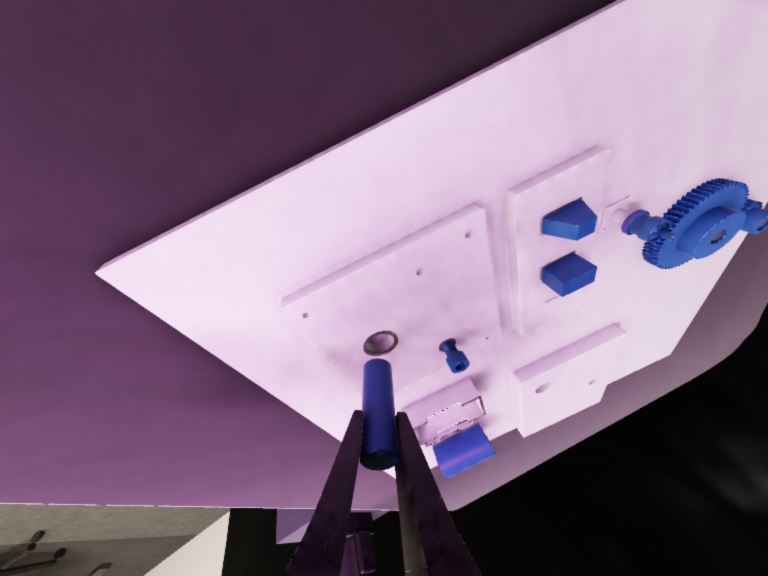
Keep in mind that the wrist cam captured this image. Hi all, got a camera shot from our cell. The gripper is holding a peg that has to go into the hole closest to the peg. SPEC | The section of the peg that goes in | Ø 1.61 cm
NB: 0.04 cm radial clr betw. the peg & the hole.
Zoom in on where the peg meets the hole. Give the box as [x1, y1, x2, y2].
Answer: [300, 290, 490, 480]
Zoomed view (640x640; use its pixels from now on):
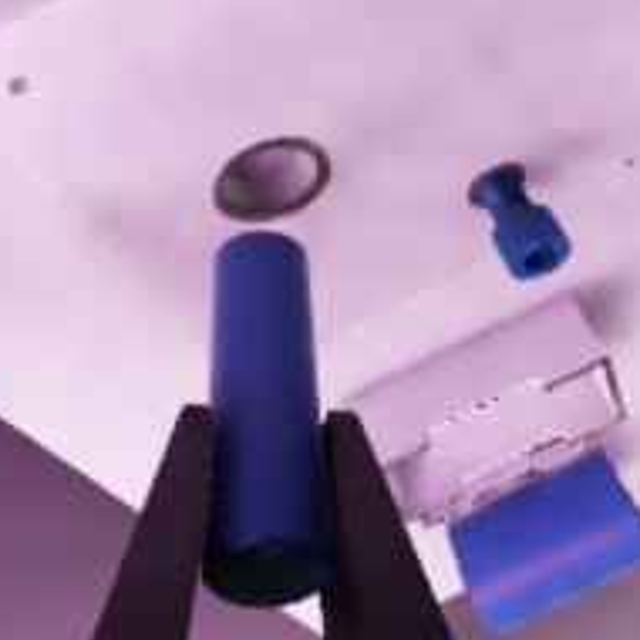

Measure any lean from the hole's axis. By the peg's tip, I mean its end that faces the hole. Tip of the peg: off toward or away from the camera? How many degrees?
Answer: Away, 8.5°

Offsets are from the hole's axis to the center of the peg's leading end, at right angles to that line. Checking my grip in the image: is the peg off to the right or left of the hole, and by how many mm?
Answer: Left, 6 mm

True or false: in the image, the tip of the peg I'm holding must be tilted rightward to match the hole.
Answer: False

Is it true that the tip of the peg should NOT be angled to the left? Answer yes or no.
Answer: no
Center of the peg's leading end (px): (261, 262)
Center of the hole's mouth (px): (272, 182)
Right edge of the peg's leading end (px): (307, 253)
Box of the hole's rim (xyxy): [226, 148, 318, 214]
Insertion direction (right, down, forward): [-0.27, -0.58, 0.77]
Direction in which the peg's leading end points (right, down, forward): [-0.04, -0.52, 0.86]
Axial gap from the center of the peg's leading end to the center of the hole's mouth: 14 mm
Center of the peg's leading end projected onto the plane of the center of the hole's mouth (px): (241, 200)
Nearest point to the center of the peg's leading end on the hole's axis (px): (293, 243)
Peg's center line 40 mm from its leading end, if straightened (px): (335, 503)
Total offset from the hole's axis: 7 mm
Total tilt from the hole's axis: 14.5°
